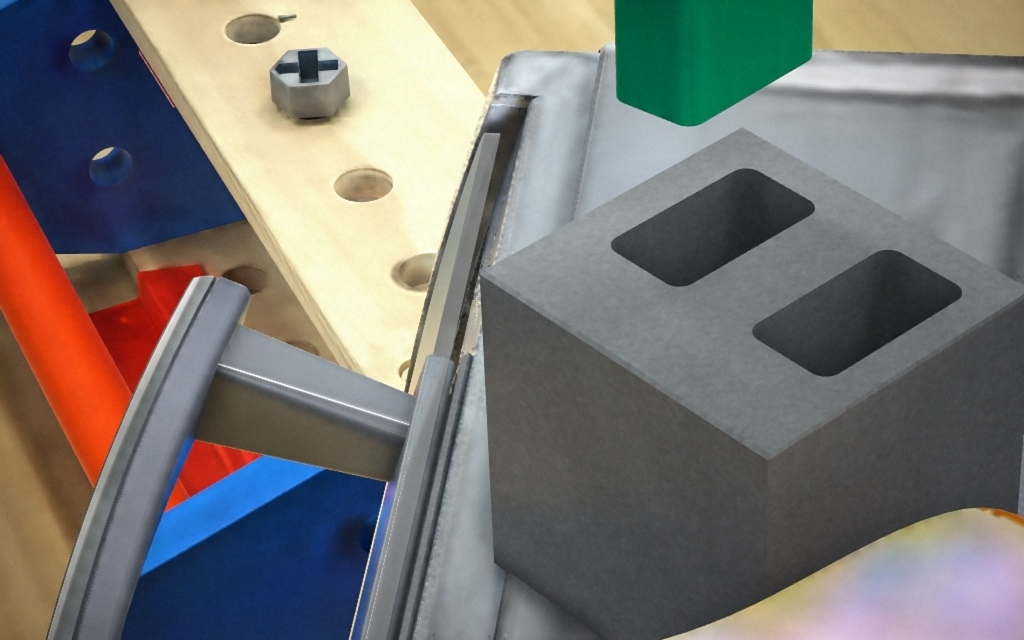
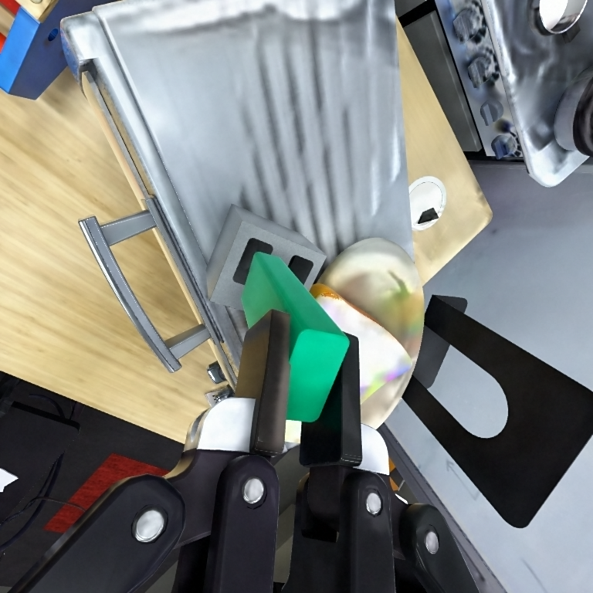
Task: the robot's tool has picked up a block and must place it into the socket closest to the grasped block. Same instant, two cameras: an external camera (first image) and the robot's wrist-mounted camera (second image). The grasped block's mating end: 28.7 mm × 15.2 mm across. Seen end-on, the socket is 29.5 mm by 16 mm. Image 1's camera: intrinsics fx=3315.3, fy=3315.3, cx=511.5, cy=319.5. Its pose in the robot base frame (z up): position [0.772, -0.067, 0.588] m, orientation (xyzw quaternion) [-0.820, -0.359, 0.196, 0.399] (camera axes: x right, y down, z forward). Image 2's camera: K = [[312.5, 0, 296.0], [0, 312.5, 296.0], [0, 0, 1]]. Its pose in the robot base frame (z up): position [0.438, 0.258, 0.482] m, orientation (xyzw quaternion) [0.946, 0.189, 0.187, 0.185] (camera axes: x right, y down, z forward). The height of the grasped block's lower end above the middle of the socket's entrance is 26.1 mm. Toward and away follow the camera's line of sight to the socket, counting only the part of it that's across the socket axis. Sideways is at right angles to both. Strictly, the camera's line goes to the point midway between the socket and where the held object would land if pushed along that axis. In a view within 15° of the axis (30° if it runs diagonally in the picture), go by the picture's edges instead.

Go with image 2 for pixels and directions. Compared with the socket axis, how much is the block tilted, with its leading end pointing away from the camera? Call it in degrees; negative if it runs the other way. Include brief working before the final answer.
If it were straight, the block would be seen about 25° from end-on
It's seen about 20° from end-on
Its tail end leans 25 - 20 = 5° towards the camera, so its leading end points away from the camera
Answer: 5
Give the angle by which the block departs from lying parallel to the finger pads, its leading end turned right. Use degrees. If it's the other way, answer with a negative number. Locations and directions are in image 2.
1
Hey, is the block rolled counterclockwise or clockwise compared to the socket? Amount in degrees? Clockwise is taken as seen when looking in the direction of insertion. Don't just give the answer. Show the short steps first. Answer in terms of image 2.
Across its leading end, its midline runs from (247, 276) to (274, 283)
Matched to the socket, that would run from (247, 274) to (274, 284)
So it's rolled about 6° counterclockwise
Answer: 6 degrees counterclockwise
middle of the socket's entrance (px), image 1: (713, 226)
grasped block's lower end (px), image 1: (715, 77)
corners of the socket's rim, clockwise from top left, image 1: (603, 244), (746, 164), (822, 207), (679, 291)
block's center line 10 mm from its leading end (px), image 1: (714, 14)
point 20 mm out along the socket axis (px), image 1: (713, 112)
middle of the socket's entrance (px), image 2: (252, 263)
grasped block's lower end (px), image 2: (261, 279)
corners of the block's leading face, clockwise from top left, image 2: (255, 250), (282, 258), (266, 307), (239, 301)
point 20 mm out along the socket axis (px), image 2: (258, 275)
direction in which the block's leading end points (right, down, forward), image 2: [-0.25, -0.35, 0.90]
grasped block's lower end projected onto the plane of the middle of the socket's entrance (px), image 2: (253, 263)
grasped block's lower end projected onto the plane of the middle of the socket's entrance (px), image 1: (714, 226)
